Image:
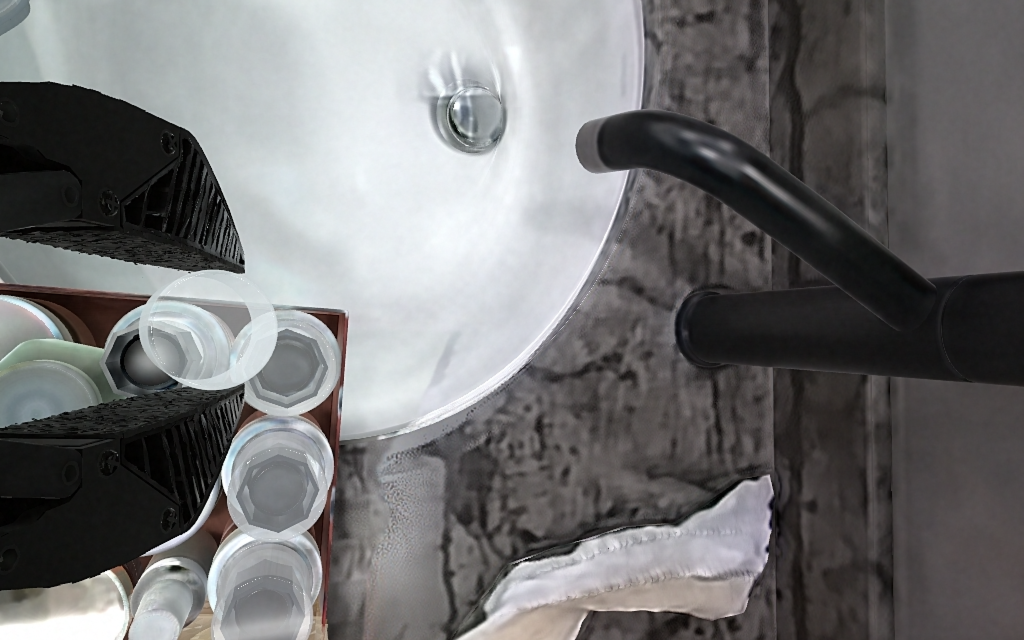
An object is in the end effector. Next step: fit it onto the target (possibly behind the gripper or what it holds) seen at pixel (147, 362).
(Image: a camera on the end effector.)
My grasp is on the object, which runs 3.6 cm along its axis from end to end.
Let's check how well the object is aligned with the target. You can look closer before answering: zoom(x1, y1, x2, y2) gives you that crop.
zoom(40, 150, 380, 490)
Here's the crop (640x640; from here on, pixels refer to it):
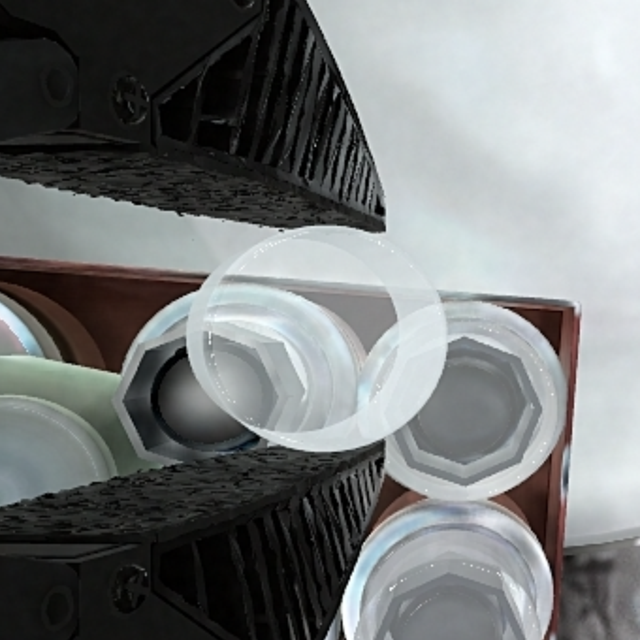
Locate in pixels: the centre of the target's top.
[201, 399]
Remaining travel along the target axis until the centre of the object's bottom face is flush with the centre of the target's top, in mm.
Hard to tell when looking along the axis: probably 0 to 24 mm. A look from the side would help.
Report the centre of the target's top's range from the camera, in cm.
23.5 cm
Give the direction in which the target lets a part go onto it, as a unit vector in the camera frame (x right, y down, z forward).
[-0.33, 0.01, 0.95]
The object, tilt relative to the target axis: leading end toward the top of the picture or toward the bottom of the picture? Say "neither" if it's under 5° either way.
neither
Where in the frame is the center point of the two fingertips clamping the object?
[358, 335]
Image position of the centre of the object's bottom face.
[297, 335]
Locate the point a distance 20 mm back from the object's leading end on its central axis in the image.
[315, 337]
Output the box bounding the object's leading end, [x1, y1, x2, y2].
[186, 239, 398, 432]
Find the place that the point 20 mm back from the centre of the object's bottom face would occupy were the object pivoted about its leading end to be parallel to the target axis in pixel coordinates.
[279, 335]
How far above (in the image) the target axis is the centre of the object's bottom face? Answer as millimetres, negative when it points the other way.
10.5
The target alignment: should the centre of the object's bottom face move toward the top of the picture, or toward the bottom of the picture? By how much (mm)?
10.5 mm down
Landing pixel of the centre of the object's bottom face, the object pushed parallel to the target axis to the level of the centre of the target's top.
[305, 335]
